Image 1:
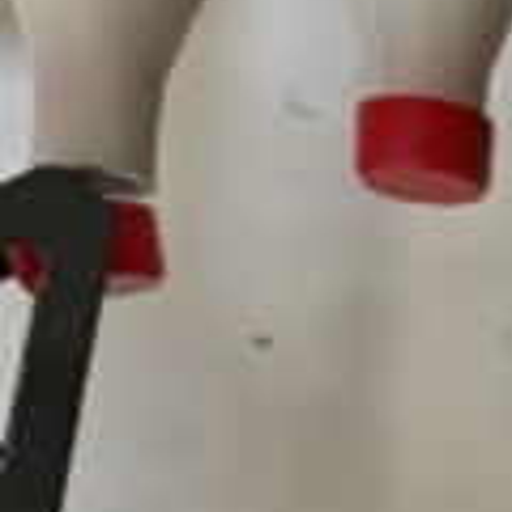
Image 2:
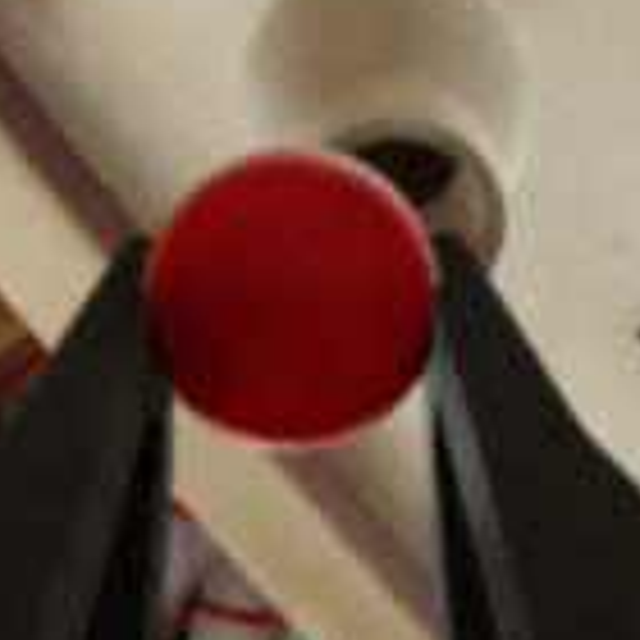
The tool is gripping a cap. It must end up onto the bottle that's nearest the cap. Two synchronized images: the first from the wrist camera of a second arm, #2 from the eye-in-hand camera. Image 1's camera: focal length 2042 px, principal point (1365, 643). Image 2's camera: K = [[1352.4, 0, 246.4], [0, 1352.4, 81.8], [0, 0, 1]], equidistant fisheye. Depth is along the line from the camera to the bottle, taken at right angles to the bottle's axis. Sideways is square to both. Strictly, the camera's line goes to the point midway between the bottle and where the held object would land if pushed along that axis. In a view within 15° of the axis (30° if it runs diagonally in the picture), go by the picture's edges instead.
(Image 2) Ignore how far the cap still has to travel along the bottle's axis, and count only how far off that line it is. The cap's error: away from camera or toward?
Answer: Away from the camera.
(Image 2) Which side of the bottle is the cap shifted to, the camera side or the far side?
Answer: The far side, 2.9 mm.
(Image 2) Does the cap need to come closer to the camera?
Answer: Yes.
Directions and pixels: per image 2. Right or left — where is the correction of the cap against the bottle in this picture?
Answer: Right
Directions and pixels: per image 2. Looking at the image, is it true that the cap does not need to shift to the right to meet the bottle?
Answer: No
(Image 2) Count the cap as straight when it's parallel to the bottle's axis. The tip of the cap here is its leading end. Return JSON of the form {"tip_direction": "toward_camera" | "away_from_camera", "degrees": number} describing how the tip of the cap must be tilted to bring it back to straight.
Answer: {"tip_direction": "toward_camera", "degrees": 13}
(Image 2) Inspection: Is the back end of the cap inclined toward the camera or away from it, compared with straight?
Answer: The back end is inclined 13° toward the camera.
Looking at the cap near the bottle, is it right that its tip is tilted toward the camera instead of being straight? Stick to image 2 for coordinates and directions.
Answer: No
